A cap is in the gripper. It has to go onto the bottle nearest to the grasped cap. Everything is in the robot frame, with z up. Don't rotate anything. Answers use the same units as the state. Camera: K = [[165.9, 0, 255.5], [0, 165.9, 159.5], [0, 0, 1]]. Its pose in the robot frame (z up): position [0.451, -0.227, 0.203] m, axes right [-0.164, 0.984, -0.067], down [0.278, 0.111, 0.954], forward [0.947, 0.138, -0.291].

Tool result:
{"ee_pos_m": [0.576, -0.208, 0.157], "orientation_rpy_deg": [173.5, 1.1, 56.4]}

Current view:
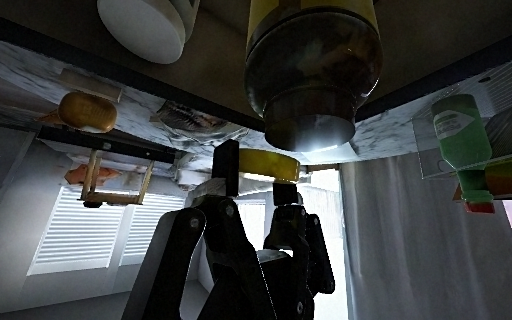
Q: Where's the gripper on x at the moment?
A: 0.576 m
